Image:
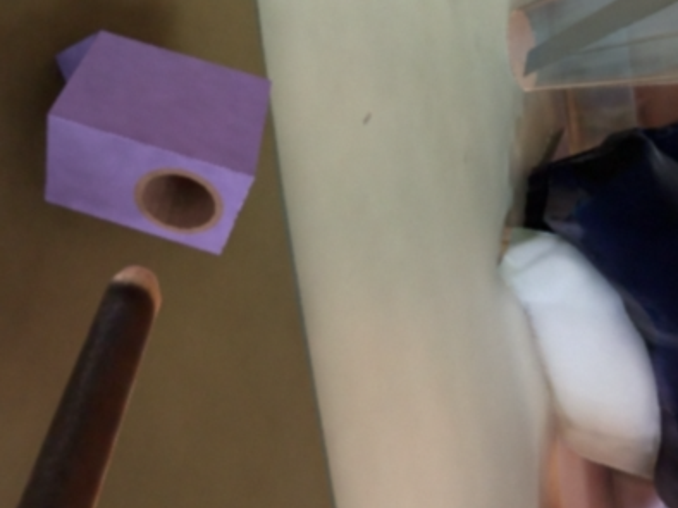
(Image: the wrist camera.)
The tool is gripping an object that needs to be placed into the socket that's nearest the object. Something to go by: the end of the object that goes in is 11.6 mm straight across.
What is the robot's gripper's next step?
Shift the object 3.0 mm right and 5.3 mm closer to the camera. Then guide it straight in.
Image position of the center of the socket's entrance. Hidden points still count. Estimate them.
(177, 202)
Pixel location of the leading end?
(139, 277)
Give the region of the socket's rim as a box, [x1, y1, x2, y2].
[141, 174, 215, 229]
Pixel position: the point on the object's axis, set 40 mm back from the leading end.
(69, 470)
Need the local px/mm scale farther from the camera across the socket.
3.0
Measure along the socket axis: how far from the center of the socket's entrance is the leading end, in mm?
18.9 mm
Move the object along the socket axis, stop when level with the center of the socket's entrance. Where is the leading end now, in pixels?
(160, 213)
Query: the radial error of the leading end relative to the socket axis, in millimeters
6.1 mm
